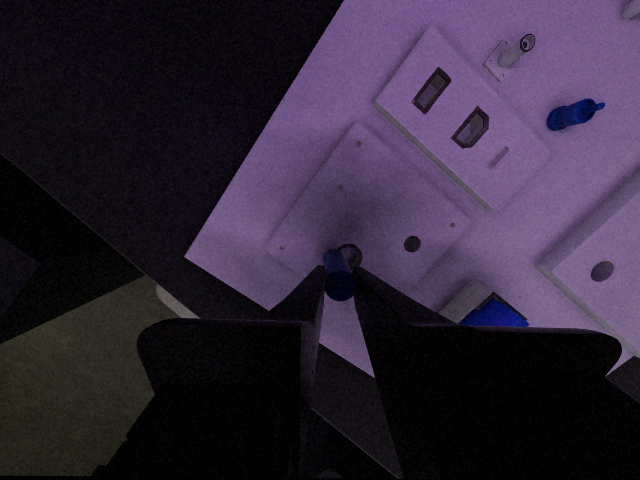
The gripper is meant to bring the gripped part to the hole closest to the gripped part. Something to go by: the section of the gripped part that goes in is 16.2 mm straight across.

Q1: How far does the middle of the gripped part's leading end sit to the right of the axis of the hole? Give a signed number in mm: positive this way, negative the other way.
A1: -11.1

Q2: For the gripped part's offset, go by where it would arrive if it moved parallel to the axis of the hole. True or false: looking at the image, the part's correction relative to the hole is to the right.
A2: True

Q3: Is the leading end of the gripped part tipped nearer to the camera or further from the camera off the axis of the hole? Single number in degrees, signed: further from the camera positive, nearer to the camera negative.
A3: 4

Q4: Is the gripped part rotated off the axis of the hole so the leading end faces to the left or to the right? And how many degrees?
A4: 1° left
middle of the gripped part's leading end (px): (333, 259)
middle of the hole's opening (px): (348, 257)
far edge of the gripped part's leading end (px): (336, 269)
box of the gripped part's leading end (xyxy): [322, 249, 343, 269]
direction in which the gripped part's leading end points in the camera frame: [-0.01, -0.16, 0.99]
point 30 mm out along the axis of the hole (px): (355, 274)
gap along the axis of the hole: 2.8 mm
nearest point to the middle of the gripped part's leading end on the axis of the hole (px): (348, 259)
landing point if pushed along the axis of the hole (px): (332, 258)
